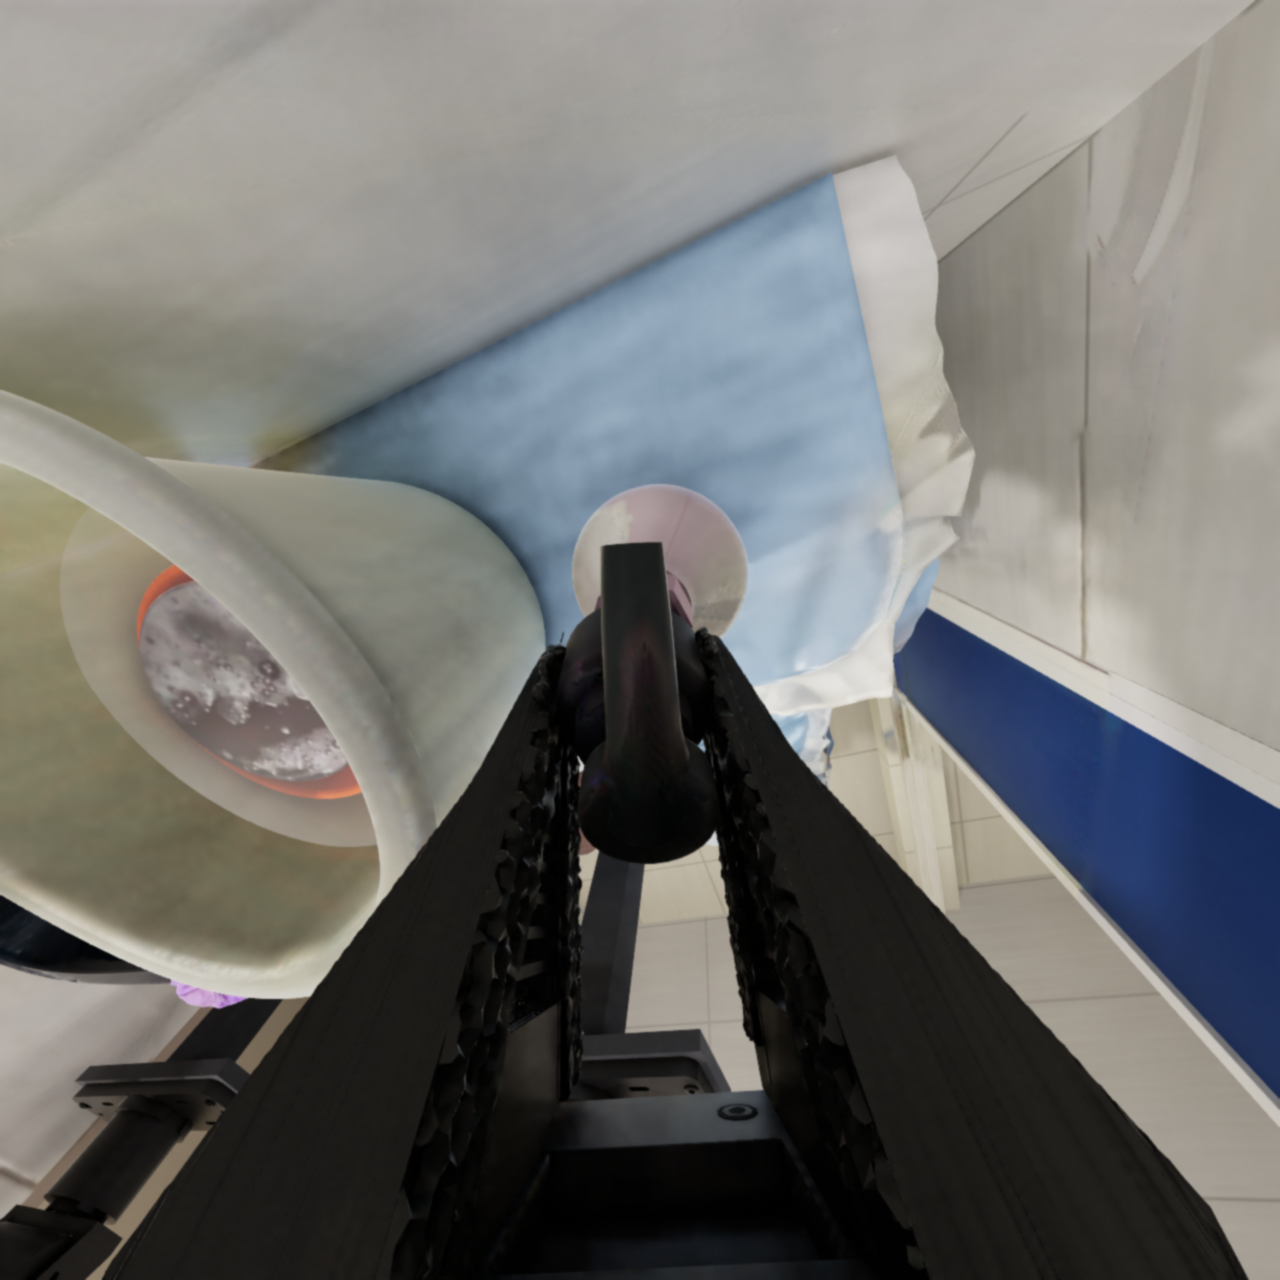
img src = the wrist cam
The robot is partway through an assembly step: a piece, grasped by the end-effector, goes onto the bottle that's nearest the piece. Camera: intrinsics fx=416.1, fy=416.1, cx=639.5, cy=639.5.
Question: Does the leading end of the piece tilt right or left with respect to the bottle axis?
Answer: left
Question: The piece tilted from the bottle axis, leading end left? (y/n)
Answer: yes
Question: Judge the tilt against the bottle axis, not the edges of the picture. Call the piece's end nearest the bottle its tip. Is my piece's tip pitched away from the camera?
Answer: No.
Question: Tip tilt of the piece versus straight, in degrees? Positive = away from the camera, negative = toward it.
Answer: -5°
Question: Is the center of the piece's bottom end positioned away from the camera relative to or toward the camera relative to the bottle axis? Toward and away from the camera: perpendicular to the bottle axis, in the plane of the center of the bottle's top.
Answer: away
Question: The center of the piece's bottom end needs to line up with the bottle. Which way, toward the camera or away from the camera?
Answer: toward
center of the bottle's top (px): (639, 630)
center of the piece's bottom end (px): (633, 663)
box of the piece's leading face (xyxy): [564, 600, 702, 717]
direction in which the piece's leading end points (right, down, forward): [-0.02, -0.50, 0.86]
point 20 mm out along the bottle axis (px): (628, 666)
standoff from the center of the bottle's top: 11.1 mm
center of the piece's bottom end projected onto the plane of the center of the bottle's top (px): (639, 644)
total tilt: 11°
